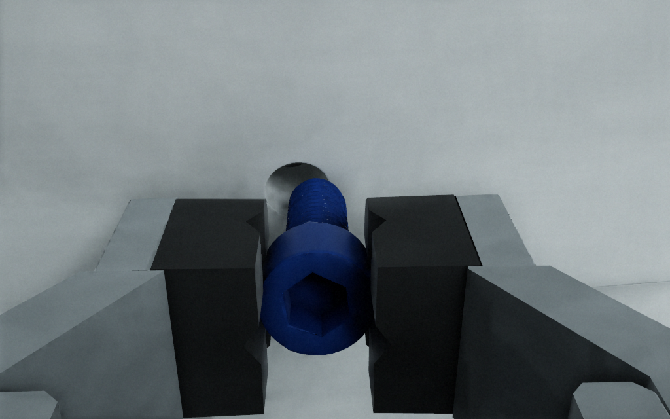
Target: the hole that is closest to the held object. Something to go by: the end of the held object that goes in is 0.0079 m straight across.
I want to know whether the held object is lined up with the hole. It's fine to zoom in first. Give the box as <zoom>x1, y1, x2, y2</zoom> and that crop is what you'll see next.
<zoom>200, 100, 500, 400</zoom>
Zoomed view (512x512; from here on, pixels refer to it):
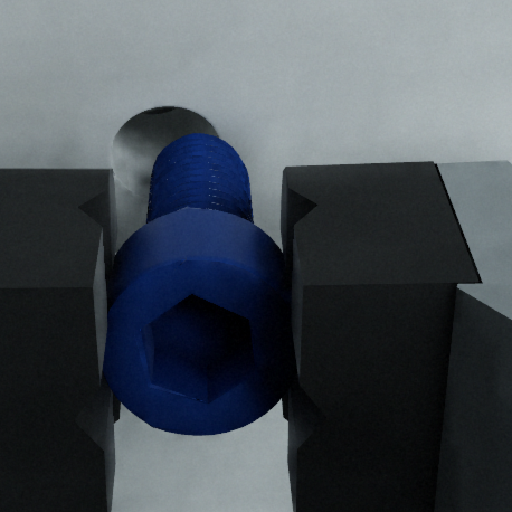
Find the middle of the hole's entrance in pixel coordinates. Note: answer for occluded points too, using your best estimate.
(166, 155)
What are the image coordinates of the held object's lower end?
(199, 179)
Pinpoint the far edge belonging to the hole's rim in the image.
(174, 199)
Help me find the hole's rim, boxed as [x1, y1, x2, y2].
[111, 108, 219, 199]
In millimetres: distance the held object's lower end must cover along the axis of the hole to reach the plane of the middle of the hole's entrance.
1 mm
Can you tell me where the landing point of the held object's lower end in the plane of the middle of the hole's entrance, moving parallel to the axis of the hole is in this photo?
(198, 170)
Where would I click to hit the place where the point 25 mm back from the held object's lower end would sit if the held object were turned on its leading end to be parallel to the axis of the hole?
(241, 396)
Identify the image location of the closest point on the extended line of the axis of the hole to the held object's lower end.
(167, 164)
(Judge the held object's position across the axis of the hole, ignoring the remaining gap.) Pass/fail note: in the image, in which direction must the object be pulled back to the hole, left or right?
Left
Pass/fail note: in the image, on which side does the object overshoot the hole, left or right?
Right
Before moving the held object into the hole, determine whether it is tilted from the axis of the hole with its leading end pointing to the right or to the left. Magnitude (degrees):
Right, 4 deg
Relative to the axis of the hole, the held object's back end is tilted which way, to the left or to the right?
Left
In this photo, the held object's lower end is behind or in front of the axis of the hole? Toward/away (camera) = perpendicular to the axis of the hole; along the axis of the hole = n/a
Behind
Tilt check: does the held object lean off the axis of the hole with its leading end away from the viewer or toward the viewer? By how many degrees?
Away, 13 deg
